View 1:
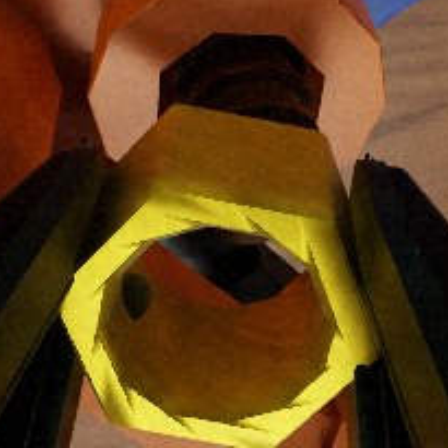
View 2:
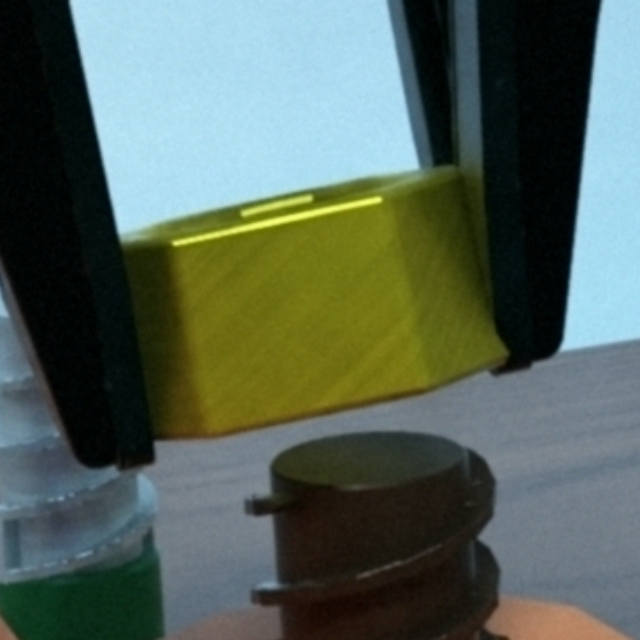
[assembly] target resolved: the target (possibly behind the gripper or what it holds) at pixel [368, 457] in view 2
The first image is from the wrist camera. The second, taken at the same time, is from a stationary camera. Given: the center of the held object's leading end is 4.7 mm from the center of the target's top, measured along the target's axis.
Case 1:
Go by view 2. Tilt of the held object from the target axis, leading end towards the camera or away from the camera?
towards
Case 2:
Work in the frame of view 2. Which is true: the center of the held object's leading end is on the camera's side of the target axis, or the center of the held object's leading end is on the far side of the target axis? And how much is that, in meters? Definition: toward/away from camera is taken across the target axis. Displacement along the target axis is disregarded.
far side, 0.0005 m
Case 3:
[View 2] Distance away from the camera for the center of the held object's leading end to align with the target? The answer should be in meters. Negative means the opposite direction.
-0.0005
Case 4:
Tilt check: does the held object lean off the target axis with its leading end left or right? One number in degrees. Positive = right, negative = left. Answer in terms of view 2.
8.6
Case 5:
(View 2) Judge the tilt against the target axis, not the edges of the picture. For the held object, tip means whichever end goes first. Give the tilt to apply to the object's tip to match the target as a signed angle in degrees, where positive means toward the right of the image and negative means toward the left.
-8.6°
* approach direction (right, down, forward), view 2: [0.06, 0.95, 0.29]
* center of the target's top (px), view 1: (252, 200)
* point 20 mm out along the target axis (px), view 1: (268, 350)
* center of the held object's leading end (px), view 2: (317, 401)
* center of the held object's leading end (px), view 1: (224, 225)
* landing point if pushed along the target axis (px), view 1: (222, 194)
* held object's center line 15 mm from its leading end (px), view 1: (216, 320)
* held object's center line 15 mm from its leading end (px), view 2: (278, 216)
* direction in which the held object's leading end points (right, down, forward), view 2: [0.21, 0.97, 0.12]
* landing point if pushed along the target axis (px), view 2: (320, 458)
